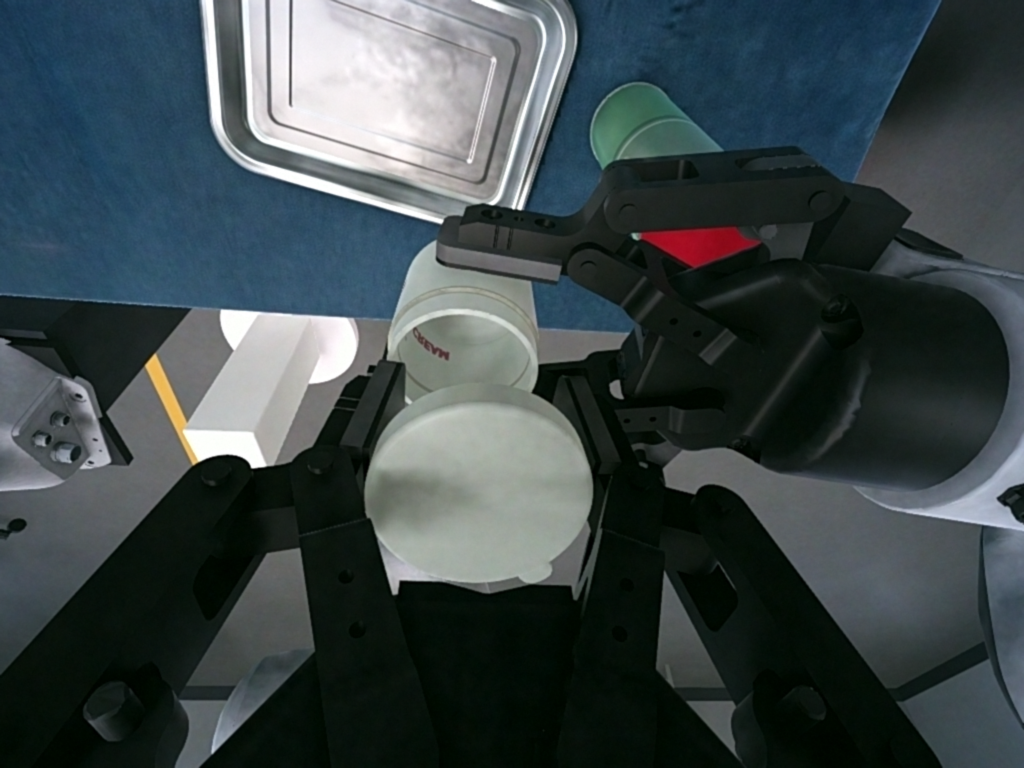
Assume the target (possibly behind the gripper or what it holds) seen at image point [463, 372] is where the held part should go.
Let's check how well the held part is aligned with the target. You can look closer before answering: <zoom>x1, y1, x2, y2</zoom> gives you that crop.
<zoom>200, 180, 650, 630</zoom>
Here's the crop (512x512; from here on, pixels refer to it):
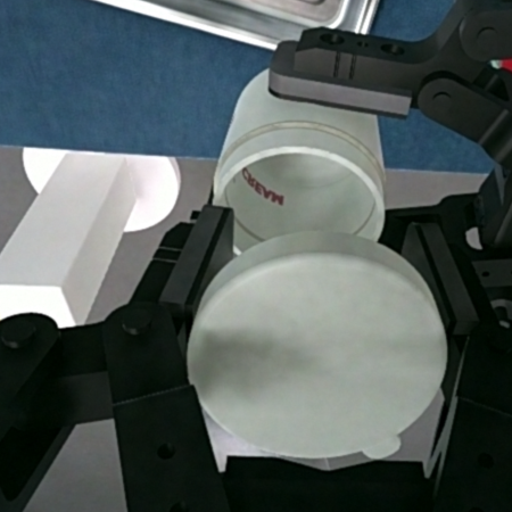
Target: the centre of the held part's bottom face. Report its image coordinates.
(318, 337)
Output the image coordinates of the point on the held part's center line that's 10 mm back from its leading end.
(319, 367)
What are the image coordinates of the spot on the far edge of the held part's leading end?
(313, 425)
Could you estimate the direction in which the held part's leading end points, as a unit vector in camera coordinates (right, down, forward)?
[-0.07, -0.46, 0.89]
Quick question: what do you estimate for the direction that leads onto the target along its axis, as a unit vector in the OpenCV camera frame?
[-0.02, -0.67, 0.74]
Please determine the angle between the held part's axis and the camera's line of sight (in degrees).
38.0
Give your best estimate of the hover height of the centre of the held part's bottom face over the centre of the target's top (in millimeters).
36.2
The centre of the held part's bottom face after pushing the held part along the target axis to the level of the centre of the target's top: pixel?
(322, 227)
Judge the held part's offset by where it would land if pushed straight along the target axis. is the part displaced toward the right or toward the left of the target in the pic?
toward the right
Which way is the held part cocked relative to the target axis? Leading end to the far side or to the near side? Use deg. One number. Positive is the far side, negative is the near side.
+15.0
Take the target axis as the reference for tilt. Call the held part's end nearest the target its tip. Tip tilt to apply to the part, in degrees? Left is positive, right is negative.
-1.5°
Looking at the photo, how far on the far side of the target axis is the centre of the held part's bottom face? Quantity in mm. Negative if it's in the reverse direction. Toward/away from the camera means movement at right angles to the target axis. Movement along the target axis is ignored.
+2.6
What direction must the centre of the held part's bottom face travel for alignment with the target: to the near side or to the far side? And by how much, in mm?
2.6 mm to the near side
